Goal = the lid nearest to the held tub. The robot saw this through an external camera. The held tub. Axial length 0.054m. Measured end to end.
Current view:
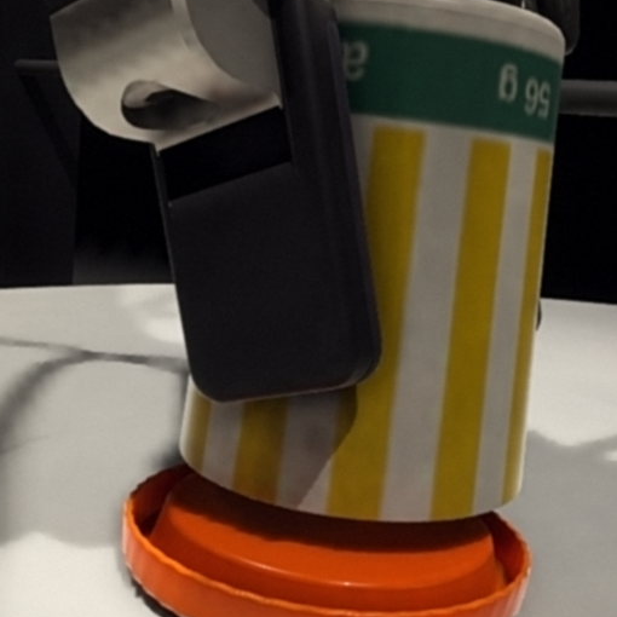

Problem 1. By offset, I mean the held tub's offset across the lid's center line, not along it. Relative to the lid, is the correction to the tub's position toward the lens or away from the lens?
Toward the lens
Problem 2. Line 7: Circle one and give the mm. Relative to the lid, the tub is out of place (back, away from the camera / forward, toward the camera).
Back, away from the camera, 8.9 mm
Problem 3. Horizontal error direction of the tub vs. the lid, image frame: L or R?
R
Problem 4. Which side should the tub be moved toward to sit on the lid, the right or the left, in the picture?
left
